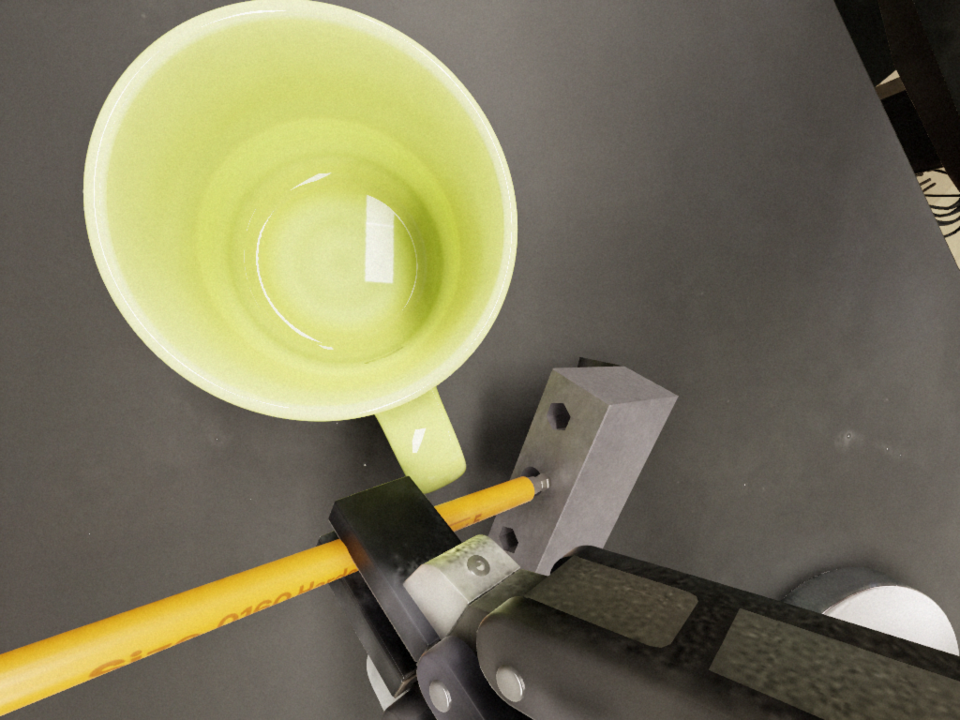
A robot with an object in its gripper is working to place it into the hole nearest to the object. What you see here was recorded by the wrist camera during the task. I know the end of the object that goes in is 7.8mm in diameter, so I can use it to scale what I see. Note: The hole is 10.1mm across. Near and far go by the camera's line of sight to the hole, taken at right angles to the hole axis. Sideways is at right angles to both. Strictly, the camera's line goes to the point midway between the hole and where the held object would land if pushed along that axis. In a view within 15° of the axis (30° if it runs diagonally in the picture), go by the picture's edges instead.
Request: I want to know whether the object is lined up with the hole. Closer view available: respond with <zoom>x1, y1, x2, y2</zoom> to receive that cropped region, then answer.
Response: <zoom>470, 410, 600, 540</zoom>
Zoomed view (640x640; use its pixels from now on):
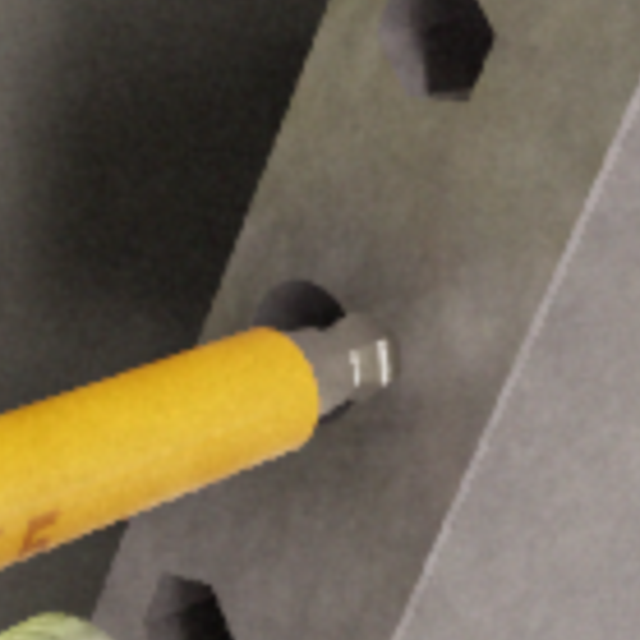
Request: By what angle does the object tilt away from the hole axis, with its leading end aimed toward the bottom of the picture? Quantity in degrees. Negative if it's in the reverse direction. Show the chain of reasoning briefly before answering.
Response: Leading end at [379, 348]
30 mm back along its center line: [63, 467]
If it were straight, that would be at [51, 441]
The difference has a component of 28.0 px toward the bottom of the picture
At about 17.87 px/mm, that's 28.0 / 17.87 = 1.6 mm
Its rear end leans asin(1.6 / 30) = 3° that way, so its leading end points toward the top of the picture
So: -3
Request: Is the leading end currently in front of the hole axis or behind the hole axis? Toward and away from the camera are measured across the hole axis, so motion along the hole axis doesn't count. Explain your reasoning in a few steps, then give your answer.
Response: Leading end at [379, 348], hole at [305, 352]
Gap along the axis ≈ 0.5 mm
Pushed straight in, it lands at [383, 346]
Its miss has a component of 76.9 px toward the viewer
Scale that way ≈ 10.72 px/mm
Offset = 76.9 / 10.72 = 7.2 mm
So: In front
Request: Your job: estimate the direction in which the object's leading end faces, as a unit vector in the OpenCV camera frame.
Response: [0.72, -0.05, 0.70]
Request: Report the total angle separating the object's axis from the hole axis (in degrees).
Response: 3
